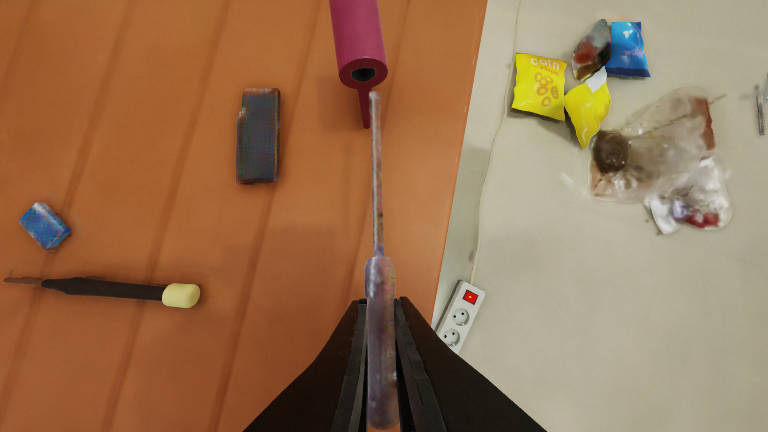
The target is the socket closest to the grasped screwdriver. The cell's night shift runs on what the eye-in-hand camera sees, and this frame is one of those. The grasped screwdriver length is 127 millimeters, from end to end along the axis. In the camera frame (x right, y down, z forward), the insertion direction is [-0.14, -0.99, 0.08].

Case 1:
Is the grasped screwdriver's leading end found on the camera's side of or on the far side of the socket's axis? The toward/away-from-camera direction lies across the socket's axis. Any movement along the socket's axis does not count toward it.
far side
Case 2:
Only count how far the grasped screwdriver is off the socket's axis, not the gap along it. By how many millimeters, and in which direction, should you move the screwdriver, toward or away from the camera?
3.1 mm toward the camera
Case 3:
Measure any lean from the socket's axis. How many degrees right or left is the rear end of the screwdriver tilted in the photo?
6° left.
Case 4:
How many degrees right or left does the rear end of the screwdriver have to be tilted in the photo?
6° right.
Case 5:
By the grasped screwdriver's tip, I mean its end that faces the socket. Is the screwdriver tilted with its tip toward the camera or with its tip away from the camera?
It's tilted 9° with its tip away from the camera.
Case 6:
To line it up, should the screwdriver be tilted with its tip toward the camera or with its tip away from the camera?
Tilt it 9° with its tip toward the camera.
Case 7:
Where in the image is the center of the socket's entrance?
(363, 75)
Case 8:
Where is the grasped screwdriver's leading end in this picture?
(374, 92)
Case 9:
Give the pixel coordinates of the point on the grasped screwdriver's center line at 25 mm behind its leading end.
(375, 143)
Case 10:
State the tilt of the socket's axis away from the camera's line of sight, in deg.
56
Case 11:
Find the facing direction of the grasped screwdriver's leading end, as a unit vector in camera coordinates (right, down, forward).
[-0.03, -0.97, 0.24]
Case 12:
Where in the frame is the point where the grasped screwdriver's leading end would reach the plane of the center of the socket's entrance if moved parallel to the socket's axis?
(372, 78)
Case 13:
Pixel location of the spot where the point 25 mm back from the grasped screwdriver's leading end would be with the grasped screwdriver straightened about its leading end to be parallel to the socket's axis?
(382, 146)
